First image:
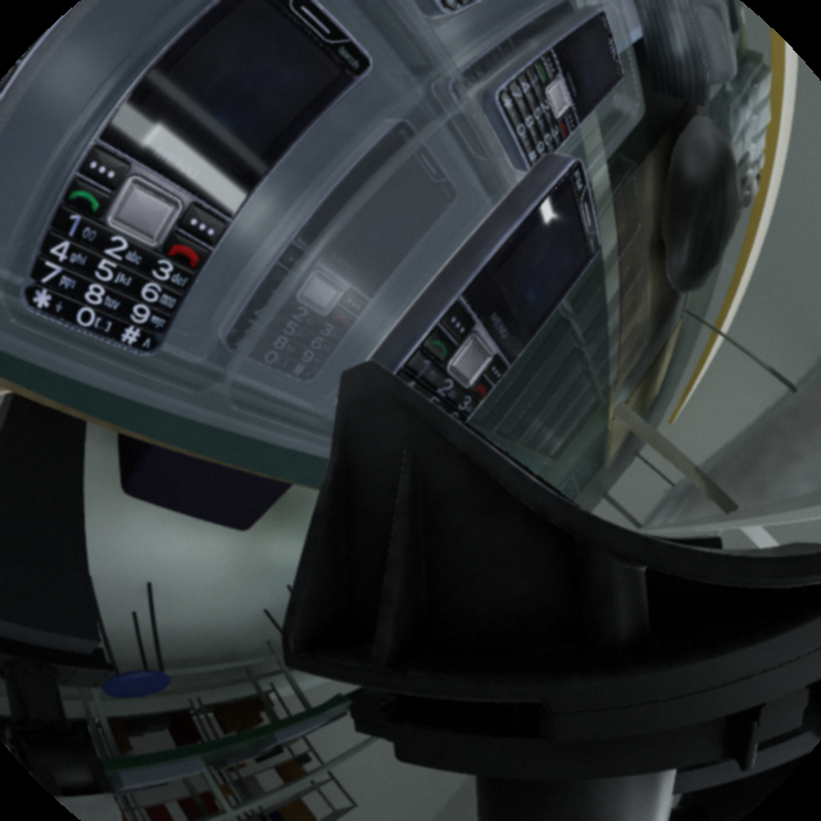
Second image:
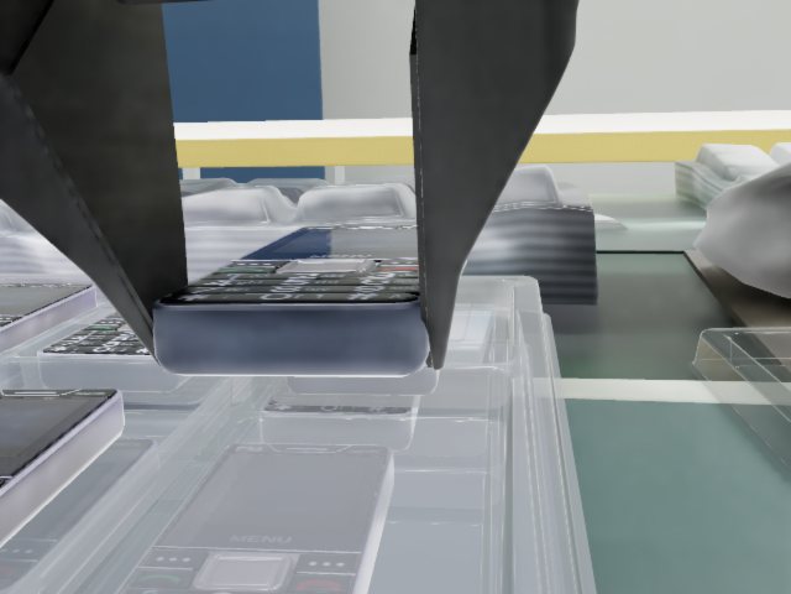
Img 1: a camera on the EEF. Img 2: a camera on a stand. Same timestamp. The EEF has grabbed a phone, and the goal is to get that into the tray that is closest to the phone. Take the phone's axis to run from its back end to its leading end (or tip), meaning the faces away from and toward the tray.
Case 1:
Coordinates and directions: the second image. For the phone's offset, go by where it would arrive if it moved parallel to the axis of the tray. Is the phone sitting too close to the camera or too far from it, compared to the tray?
Too far
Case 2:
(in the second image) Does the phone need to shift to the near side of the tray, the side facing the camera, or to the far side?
near
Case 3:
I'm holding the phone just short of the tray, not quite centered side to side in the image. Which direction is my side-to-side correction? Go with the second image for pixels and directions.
Leftward.
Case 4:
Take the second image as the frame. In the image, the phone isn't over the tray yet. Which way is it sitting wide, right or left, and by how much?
Right, 3 mm
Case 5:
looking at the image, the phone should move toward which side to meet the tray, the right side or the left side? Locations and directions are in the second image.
the left side
